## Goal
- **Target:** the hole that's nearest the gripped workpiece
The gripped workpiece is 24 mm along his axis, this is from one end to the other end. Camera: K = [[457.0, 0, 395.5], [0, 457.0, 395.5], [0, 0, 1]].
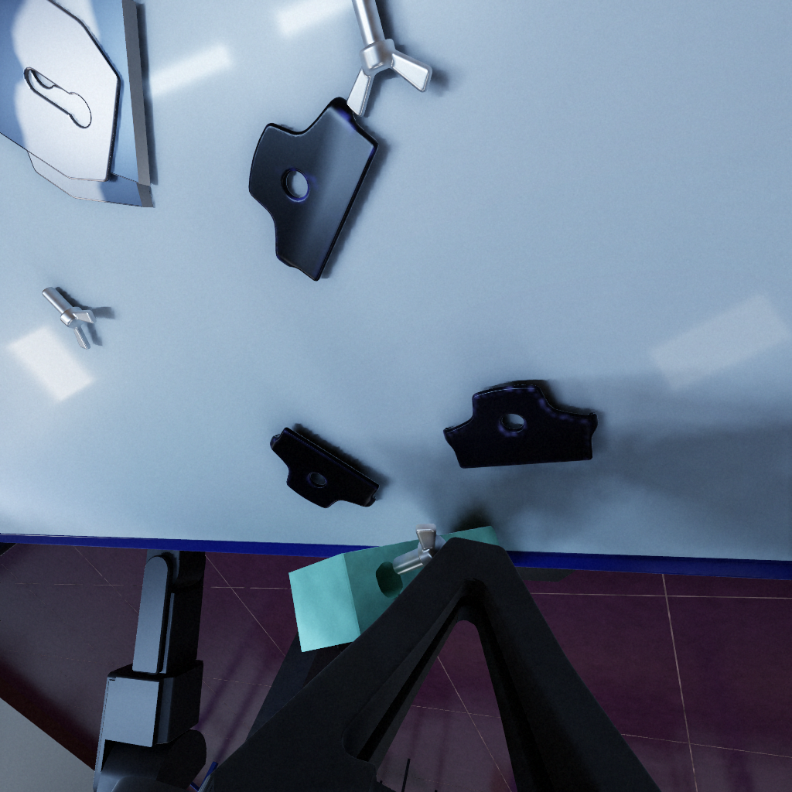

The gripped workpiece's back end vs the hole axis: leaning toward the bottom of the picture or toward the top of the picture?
Up
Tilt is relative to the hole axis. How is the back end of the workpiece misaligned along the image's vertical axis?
Tilted up
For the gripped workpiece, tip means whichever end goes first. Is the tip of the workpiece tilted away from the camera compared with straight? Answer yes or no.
yes
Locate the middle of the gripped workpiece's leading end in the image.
x=397, y=566
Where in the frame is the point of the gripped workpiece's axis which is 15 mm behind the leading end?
x=436, y=550
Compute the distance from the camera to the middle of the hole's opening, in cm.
14.0 cm
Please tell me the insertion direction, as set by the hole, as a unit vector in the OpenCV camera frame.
[-0.72, 0.43, 0.54]
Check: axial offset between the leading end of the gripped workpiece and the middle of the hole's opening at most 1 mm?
No
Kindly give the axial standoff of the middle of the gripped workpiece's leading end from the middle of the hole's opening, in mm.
4.7
